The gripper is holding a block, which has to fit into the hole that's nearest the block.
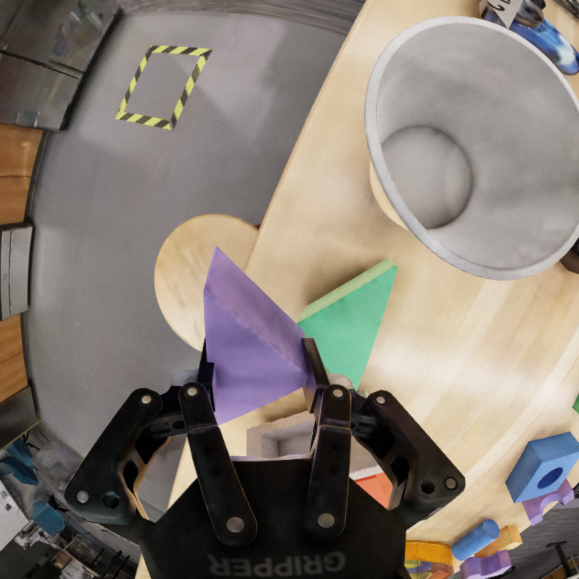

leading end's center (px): [258, 381]
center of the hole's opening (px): [300, 445]
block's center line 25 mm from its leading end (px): [229, 362]
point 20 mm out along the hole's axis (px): [287, 439]
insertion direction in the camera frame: [0.53, 0.62, 0.58]
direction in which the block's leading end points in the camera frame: [0.59, 0.62, 0.52]
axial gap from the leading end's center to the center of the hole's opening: 75.5 mm
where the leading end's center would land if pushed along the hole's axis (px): [316, 418]

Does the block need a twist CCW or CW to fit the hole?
It needs a 4° twist CW.

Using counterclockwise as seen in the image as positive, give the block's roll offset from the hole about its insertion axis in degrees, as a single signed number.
4

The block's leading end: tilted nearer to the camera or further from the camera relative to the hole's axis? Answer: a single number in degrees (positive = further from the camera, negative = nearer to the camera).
-5

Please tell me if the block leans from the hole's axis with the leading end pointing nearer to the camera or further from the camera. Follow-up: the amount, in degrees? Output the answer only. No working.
nearer, 5°
